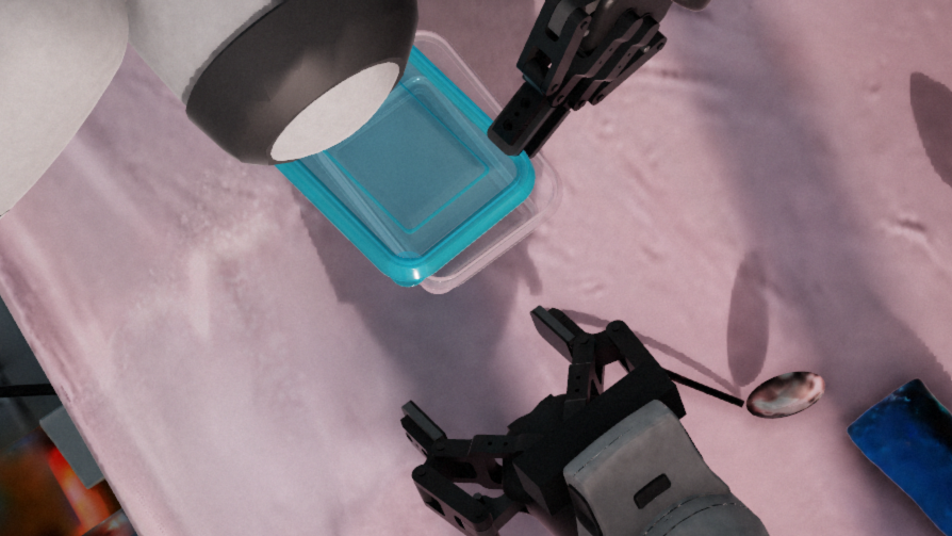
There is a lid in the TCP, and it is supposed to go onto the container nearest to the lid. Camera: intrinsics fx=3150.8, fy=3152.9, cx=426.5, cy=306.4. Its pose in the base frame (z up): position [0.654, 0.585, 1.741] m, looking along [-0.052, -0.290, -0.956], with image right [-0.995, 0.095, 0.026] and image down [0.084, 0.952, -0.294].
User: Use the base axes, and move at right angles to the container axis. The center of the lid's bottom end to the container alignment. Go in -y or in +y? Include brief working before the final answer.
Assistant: Move right ≈ 22.1 mm, along [-0.99, 0.15, 0.00]
Move away from the camera ≈ 6.4 mm, along [-0.15, -0.99, 0.00]
y: 22.1 × 0.15 + 6.4 × -0.99 = -3.0 mm
Answer: -y

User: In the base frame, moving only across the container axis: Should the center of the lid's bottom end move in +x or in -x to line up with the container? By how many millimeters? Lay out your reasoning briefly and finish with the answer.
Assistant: Move right ≈ 22.1 mm, along [-0.99, 0.15, 0.00]
Move away from the camera ≈ 6.4 mm, along [-0.15, -0.99, 0.00]
x: 22.1 × -0.99 + 6.4 × -0.15 = -22.8 mm
Answer: -x, 22.8 mm

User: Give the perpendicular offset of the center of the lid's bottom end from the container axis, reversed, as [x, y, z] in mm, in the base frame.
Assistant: [-22.8, -3.0, 0.0]

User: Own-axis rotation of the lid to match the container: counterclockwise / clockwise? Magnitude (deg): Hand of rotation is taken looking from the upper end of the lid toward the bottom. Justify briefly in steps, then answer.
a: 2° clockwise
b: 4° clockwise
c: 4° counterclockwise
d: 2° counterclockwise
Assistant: Across its bottom, its midline runs from (318, 209) to (464, 95)
Matched to the container, that would run from (314, 205) to (468, 100)
So it's rolled about 4° counterclockwise
Answer: b

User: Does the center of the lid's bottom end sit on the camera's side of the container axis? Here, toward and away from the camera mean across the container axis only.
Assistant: Yes

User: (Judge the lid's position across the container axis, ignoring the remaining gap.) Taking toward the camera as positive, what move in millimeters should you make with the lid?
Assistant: -6.4 mm

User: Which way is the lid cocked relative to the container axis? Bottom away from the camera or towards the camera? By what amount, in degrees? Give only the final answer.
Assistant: Towards, 9°

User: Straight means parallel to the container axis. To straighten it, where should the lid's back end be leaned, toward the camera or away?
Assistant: It should be leaned toward the camera.

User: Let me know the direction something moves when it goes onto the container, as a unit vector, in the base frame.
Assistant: [0.00, 0.00, -1.00]

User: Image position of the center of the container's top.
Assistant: (431, 153)

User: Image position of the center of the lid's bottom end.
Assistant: (392, 152)

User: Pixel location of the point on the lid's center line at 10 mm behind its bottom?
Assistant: (392, 143)

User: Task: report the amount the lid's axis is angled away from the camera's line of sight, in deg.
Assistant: 29°

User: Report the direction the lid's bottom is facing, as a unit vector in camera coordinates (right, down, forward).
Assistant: [-0.01, 0.45, 0.89]

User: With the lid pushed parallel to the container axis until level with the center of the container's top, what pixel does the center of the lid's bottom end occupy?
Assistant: (391, 162)

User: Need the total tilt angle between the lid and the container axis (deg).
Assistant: 9°
